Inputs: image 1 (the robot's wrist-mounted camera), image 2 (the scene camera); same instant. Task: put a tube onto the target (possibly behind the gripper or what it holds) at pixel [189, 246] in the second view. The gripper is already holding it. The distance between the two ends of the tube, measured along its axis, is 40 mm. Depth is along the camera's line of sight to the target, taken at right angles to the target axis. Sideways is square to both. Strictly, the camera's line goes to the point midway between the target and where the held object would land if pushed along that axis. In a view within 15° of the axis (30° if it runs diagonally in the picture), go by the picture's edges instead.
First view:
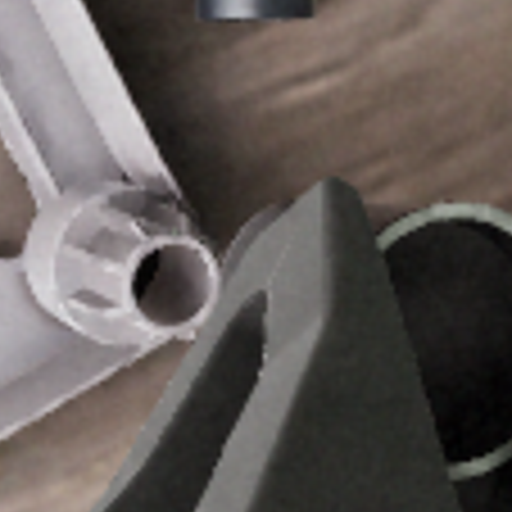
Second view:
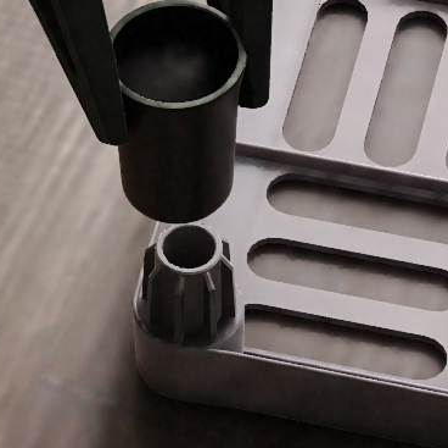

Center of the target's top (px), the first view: [172, 284]
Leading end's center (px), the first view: [302, 288]
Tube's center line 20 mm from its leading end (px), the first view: [371, 312]
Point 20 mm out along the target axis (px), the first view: [217, 306]
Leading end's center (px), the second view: [177, 183]
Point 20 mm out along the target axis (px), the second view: [189, 186]
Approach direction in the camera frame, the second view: [0.03, 0.60, 0.80]
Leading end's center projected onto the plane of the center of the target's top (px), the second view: [178, 275]
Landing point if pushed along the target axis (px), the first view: [224, 258]
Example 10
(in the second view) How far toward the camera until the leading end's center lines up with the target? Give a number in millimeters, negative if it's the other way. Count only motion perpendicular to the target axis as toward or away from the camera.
-8
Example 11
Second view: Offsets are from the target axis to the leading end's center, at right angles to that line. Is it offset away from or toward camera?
Toward
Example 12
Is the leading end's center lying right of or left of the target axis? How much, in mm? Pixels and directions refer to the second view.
2 mm left
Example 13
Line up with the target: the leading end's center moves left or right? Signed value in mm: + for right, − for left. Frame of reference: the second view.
2
